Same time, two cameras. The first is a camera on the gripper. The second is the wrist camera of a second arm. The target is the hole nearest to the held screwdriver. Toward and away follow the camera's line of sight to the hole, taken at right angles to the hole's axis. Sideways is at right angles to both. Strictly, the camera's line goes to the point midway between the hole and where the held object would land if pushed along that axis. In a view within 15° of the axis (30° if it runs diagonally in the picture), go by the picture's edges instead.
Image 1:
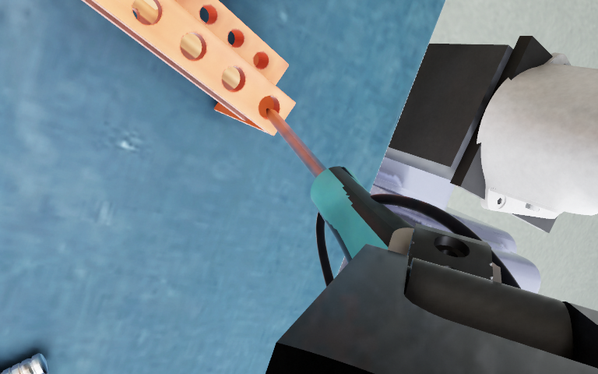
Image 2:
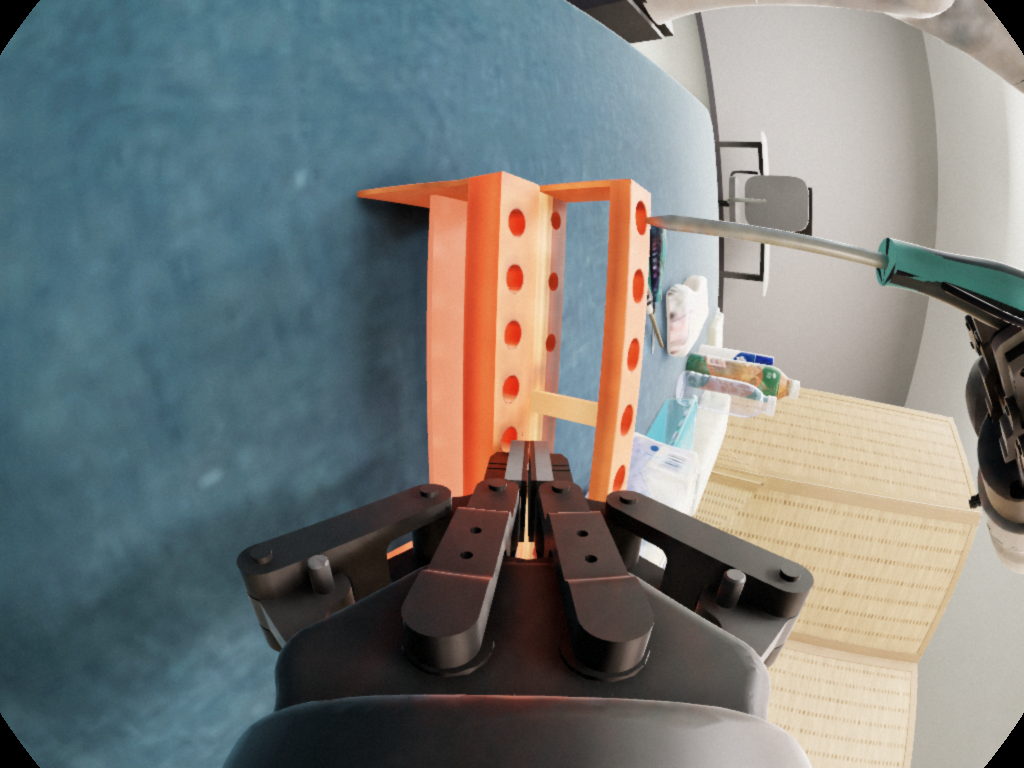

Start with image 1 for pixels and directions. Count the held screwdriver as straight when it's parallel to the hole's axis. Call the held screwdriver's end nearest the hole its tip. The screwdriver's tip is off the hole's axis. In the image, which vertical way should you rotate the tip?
Down
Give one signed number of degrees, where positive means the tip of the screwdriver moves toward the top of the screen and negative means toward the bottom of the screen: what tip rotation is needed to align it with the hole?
-12
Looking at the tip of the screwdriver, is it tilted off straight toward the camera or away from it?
Away
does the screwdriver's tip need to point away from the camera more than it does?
no
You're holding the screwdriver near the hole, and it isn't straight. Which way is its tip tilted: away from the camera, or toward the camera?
away
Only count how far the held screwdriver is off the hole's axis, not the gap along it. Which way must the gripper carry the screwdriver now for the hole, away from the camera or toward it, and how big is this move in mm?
Away from the camera, 1.0 mm.
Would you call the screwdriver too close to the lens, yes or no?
Yes
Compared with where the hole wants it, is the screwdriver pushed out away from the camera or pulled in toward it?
Pulled in
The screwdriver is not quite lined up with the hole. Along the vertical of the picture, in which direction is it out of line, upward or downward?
Downward
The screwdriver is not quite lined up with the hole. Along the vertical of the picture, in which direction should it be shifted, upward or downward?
Upward
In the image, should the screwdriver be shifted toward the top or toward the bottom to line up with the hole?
Toward the top
